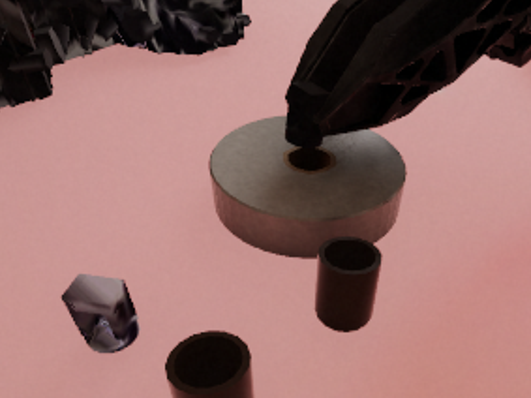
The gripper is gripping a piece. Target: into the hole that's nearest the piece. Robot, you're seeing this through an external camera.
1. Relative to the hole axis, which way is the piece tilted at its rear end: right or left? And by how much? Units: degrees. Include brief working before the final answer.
Leading end at (303, 141)
10 mm back along its center line: (307, 108)
If it were straight, that would be at (303, 109)
The difference has a component of 3.9 px right
At about 3.46 px/mm, that's 3.9 / 3.46 = 1.1 mm
Its rear end leans asin(1.1 / 10) = 6° that way, so its leading end points left
Final answer: Right, 6°
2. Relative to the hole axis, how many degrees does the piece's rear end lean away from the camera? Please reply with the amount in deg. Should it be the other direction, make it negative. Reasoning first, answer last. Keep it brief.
If it were straight, the piece would be seen about 61° from end-on
It's seen about 67° from end-on
Its rear end leans 67 - 61 = 6° away from the camera, so its leading end points toward the camera
Final answer: 6
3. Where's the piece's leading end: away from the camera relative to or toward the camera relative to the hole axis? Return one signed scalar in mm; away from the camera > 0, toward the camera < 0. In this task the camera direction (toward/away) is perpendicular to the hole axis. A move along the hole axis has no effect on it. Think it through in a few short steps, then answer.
Leading end at (303, 141), hole at (309, 158)
Gap along the axis ≈ 6.3 mm
Pushed straight in, it lands at (302, 159)
Its miss has a component of 1.3 px toward the camera
Scale that way ≈ 1.67 px/mm
Offset = 1.3 / 1.67 = 0.8 mm
Final answer: -0.8
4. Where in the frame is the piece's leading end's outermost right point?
(322, 144)
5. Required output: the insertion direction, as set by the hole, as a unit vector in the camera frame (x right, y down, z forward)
[-0.08, 0.71, 0.70]
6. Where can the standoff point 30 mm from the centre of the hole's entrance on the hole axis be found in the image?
(312, 60)
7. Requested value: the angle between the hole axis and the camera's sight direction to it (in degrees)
59°
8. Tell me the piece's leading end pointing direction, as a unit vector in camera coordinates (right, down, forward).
[-0.18, 0.76, 0.62]
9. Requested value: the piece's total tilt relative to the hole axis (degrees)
9°
